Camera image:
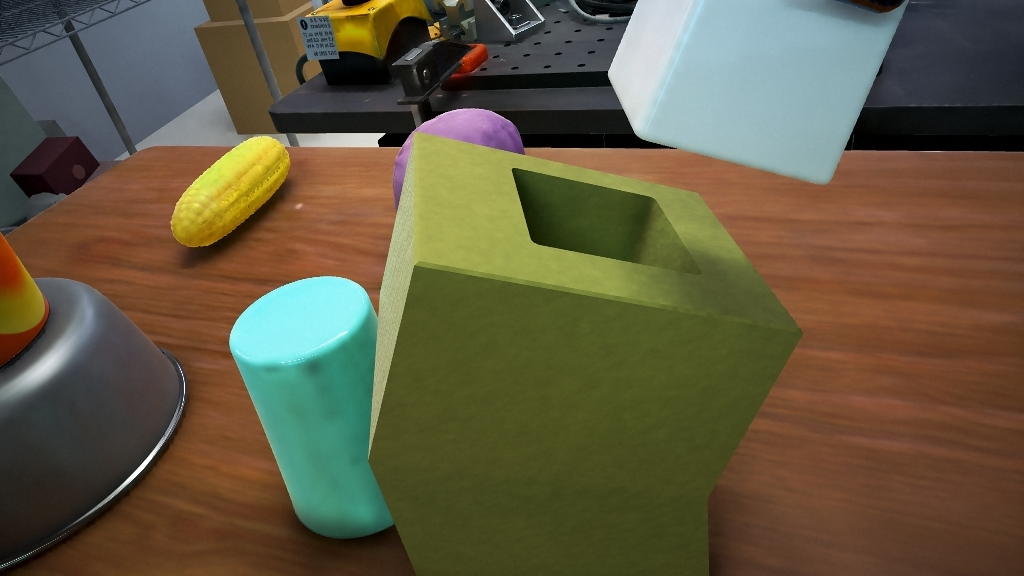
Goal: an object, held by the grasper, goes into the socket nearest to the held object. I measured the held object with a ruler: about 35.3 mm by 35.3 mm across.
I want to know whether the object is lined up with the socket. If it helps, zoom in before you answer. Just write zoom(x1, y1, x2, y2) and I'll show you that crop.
zoom(480, 0, 980, 500)
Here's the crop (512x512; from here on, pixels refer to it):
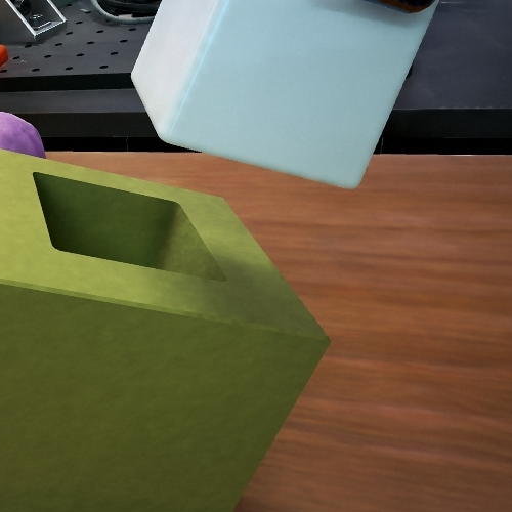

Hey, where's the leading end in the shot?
[233, 131]

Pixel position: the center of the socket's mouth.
[123, 222]

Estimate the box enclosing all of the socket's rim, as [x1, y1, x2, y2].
[31, 170, 229, 282]

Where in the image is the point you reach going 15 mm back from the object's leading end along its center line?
[267, 49]

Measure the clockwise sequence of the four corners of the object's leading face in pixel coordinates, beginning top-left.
[127, 78], [290, 121], [358, 194], [157, 143]

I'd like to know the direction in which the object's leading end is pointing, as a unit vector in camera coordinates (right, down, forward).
[-0.26, 0.82, 0.51]

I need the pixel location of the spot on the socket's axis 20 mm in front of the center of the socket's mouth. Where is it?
[156, 133]

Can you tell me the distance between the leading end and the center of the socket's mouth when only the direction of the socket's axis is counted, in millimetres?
27

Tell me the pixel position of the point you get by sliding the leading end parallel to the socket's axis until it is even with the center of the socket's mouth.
[178, 258]

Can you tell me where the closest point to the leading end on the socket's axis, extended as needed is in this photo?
[169, 98]

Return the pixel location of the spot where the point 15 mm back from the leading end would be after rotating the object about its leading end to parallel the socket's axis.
[267, 49]

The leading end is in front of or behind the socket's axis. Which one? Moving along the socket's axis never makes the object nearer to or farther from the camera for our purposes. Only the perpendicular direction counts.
In front

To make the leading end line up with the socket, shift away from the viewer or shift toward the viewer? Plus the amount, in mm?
7 mm away

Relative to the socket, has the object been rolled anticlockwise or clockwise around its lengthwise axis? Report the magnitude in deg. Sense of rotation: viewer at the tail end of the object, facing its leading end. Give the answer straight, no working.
5° clockwise

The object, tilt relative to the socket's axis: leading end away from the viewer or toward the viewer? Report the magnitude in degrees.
1° away

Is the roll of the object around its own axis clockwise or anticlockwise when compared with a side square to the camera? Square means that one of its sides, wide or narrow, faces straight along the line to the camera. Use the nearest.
Anticlockwise
